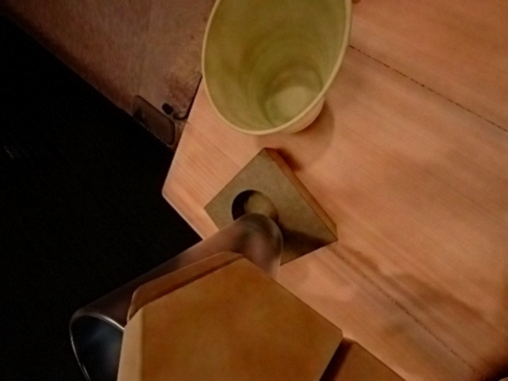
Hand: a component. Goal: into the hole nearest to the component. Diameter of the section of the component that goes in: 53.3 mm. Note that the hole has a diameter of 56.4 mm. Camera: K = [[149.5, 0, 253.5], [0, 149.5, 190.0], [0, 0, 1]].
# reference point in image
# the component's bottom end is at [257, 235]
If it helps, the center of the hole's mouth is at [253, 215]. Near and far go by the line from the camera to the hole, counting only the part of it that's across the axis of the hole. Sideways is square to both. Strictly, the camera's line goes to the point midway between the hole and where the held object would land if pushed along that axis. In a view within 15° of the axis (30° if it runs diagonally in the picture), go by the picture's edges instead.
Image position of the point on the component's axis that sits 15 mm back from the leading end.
[252, 244]

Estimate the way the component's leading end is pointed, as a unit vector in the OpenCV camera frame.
[0.35, -0.23, 0.91]

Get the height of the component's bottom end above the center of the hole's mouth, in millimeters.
20.1

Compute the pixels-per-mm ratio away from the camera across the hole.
0.8

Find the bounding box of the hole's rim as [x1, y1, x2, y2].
[231, 189, 278, 238]

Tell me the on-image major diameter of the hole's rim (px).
52

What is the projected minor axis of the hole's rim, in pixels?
43

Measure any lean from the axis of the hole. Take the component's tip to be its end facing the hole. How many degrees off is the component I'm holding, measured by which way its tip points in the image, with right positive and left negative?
-4°

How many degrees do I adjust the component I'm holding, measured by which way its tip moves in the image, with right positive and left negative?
4°

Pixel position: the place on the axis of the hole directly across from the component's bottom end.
[244, 222]

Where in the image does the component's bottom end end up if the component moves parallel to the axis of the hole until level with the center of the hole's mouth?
[265, 226]
